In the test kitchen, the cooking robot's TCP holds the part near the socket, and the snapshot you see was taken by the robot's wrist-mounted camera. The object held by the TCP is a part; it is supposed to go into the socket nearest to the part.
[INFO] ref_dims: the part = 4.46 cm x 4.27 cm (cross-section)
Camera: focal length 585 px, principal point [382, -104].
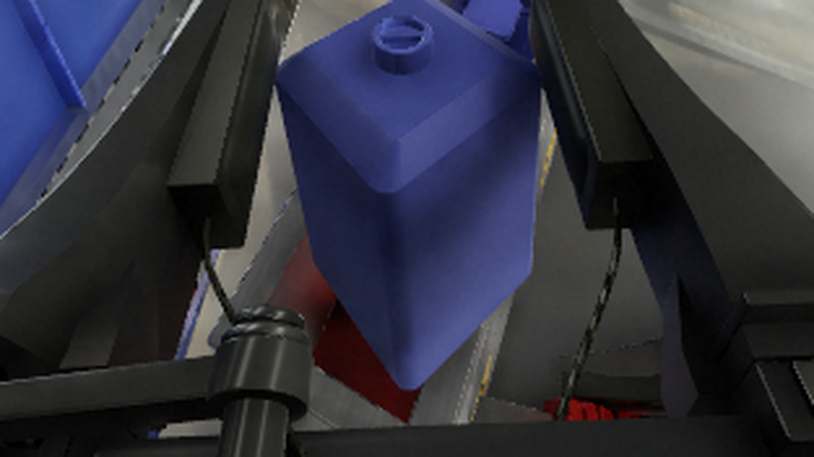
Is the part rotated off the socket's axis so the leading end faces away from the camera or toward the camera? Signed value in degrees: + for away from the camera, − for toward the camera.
-13
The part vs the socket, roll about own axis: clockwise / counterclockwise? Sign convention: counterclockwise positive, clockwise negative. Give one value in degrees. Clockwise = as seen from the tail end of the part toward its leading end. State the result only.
-25
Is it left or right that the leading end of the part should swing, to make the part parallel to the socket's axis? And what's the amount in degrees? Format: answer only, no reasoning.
right, 3°
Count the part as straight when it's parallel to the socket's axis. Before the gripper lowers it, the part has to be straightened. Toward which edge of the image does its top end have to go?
Left
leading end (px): [419, 261]
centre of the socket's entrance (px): [369, 277]
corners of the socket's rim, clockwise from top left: [340, 167], [475, 230], [407, 426], [253, 327]
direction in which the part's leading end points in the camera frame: [0.08, 0.89, 0.45]
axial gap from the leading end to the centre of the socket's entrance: 9.6 mm
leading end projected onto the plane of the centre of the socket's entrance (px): [421, 273]
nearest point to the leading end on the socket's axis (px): [365, 264]
